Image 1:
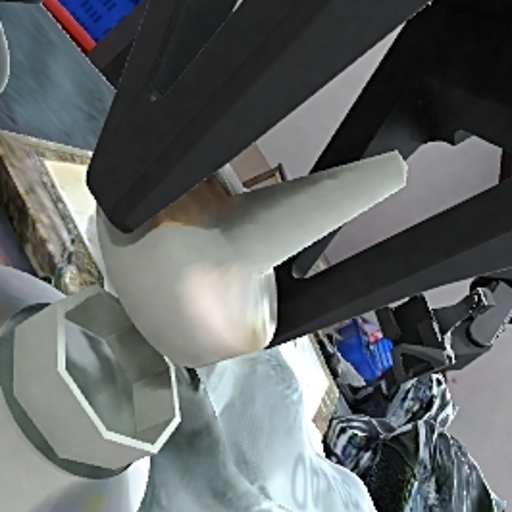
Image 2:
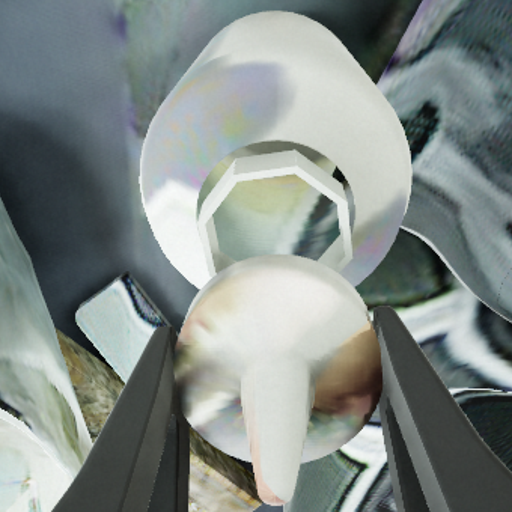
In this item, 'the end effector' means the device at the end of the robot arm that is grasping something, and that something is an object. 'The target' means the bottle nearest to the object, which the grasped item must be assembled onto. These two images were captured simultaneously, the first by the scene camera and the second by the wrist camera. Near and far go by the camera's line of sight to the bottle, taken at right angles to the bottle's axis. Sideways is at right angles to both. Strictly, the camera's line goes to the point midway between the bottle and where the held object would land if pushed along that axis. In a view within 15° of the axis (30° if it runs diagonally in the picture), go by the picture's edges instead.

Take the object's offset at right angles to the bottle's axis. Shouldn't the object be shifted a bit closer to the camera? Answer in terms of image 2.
Yes
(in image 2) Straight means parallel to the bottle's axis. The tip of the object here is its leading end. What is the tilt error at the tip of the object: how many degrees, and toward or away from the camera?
8.3° away from the camera
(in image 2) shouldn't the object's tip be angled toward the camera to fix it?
yes
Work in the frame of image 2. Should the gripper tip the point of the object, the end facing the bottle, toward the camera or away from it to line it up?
Toward the camera
